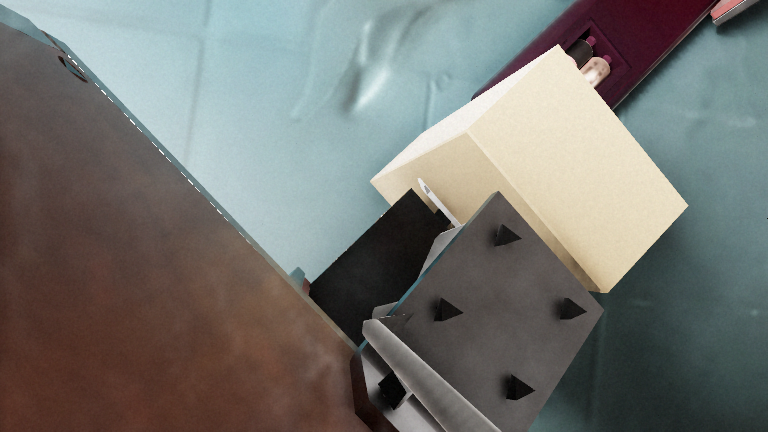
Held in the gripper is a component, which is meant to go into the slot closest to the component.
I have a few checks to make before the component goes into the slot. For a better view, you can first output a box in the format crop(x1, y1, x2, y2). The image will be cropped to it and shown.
crop(270, 90, 540, 360)
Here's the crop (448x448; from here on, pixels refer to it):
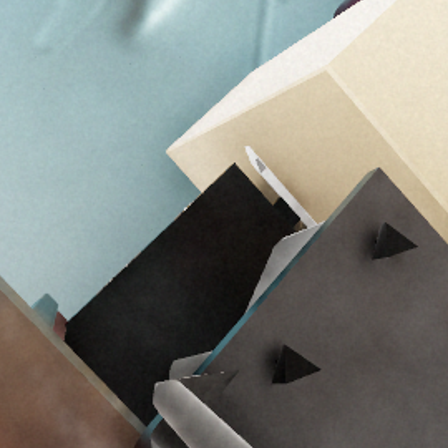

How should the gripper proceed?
Swing the component's back end 4° further from the camera, pivoting on its leading end. Shift the component 3 mm toward the bottom of the picture and 2 mm further from the camera. Then slide it straight in.
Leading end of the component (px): (289, 208)
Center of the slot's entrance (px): (304, 217)
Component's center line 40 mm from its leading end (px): (145, 352)
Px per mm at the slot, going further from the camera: 1.4
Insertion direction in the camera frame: [0.72, -0.67, 0.19]
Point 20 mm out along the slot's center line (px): (232, 286)
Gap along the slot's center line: 1 mm
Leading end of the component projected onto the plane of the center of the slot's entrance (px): (294, 203)
